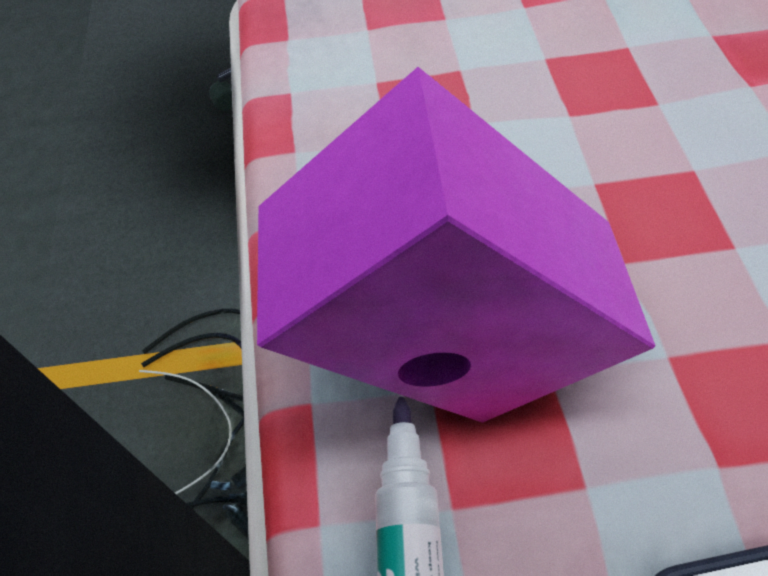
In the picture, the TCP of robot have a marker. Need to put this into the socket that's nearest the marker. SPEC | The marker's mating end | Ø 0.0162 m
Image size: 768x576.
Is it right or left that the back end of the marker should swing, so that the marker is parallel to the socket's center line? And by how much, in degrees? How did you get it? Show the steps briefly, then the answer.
Leading end at [401, 397]
30 mm back along its center line: [406, 505]
If it were straight, that would be at [414, 504]
The difference has a component of 8.0 px left
At about 3.87 px/mm, that's 8.0 / 3.87 = 2.1 mm
Its back end leans asin(2.1 / 30) = 4° that way, so its leading end points right
=> 4° right
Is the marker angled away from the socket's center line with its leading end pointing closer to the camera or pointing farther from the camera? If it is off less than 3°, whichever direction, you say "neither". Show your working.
If it were straight, the marker would be seen about 66° from end-on
It's seen about 68° from end-on
Its back end leans 68 - 66 = 2° farther from the camera, so its leading end points closer to the camera
=> neither
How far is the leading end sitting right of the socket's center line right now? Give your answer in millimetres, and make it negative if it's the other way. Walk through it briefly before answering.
Leading end at [401, 397], socket at [434, 370]
Gap along the axis ≈ 3.1 mm
Pushed straight in, it lands at [399, 387]
Its miss has a component of 36.4 px left
Scale that way ≈ 3.57 px/mm
Offset = 36.4 / 3.57 = 10.2 mm
=> -10.2
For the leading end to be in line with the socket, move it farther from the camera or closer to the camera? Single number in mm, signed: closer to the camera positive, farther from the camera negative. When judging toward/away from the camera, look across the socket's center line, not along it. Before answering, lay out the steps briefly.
Leading end at [401, 397], socket at [434, 370]
Gap along the axis ≈ 3.1 mm
Pushed straight in, it lands at [399, 387]
Its miss has a component of 12.0 px farther from the camera
Scale that way ≈ 1.55 px/mm
Offset = 12.0 / 1.55 = 7.7 mm
=> 7.7
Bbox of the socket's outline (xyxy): [397, 352, 470, 386]
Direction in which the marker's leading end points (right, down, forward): [-0.03, -0.85, 0.52]
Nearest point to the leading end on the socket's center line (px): [435, 380]
